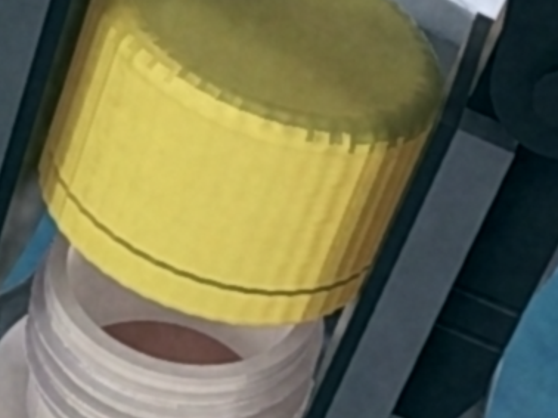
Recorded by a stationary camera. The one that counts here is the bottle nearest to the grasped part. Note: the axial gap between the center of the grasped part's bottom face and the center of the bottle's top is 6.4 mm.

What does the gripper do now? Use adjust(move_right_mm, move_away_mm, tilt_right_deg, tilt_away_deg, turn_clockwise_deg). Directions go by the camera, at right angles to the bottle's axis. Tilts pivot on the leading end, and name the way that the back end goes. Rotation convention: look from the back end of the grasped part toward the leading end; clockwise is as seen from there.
adjust(-0.6, -1.8, -6, -8, 0)
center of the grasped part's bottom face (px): (207, 215)
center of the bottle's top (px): (187, 276)
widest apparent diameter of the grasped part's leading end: 350 px
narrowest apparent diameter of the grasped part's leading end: 198 px
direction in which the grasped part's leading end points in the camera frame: [-0.38, 0.72, 0.58]
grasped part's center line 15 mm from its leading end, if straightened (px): (235, 90)
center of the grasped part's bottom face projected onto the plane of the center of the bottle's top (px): (196, 264)
